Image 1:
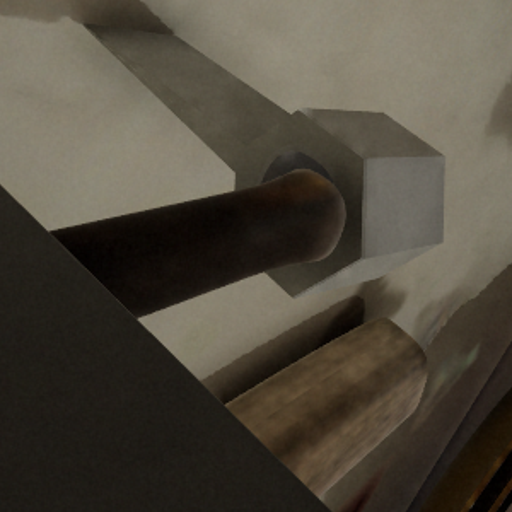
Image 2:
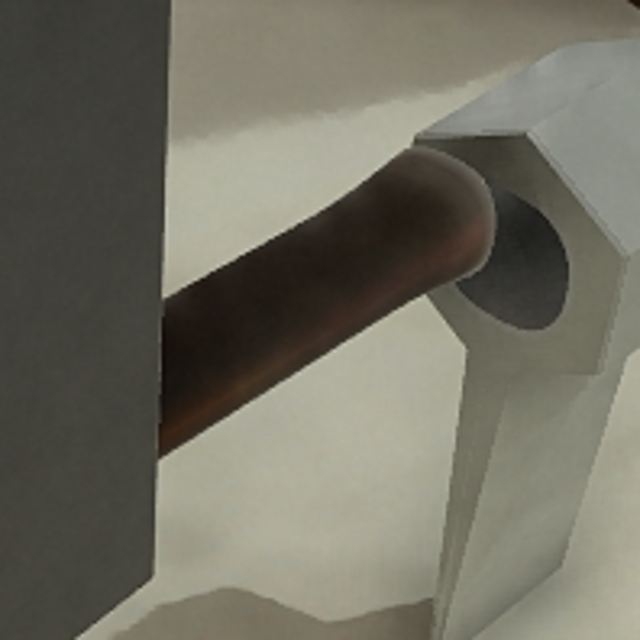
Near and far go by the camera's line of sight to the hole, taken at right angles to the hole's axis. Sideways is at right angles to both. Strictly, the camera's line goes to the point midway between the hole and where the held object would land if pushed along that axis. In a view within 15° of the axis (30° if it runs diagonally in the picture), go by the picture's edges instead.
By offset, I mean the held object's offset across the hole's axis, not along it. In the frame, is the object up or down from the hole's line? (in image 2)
It's up from the line in the frame.

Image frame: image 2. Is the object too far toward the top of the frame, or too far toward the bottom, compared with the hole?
Too far toward the top

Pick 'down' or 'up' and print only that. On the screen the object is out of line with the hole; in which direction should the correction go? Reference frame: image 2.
down

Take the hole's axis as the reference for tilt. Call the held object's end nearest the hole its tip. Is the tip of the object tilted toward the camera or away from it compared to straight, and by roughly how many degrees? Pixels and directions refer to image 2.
Away from the camera, 6°

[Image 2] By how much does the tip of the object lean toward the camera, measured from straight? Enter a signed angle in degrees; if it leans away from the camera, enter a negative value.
-6°

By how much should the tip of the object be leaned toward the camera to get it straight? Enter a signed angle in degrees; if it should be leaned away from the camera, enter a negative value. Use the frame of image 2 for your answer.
6°

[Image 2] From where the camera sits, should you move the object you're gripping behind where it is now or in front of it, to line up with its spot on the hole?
Behind

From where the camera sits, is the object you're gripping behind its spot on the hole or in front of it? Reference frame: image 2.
In front
